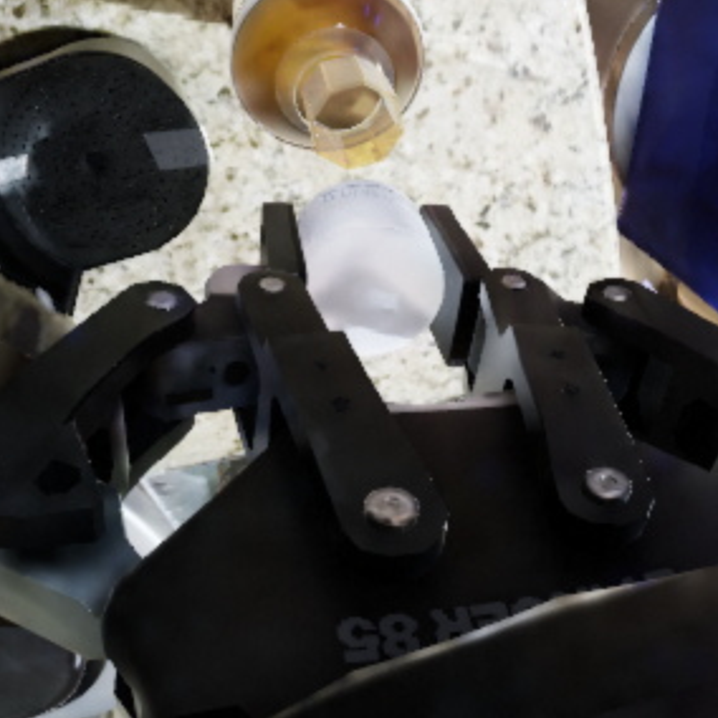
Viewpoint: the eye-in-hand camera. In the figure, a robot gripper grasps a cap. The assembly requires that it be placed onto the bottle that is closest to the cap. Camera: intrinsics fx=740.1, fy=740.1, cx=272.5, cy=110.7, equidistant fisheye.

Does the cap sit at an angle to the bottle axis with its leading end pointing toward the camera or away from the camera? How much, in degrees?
6.0° away
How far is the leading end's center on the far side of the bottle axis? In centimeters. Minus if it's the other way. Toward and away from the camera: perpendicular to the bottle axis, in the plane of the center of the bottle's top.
1.2
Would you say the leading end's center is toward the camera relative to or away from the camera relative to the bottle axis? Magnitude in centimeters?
1.2 cm away
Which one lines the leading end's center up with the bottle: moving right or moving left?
Right
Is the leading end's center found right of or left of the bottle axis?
Left
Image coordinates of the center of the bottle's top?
(356, 126)
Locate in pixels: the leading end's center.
(358, 242)
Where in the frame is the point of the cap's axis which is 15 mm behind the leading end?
(365, 273)
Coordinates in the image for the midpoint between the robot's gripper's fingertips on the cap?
(350, 241)
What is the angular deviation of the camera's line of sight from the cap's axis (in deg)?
26.0
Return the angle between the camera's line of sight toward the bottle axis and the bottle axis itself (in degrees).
23.3
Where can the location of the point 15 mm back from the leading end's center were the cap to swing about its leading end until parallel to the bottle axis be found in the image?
(368, 279)
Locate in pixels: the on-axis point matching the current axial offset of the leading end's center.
(378, 185)
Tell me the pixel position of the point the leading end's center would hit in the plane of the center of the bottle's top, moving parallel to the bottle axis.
(341, 175)
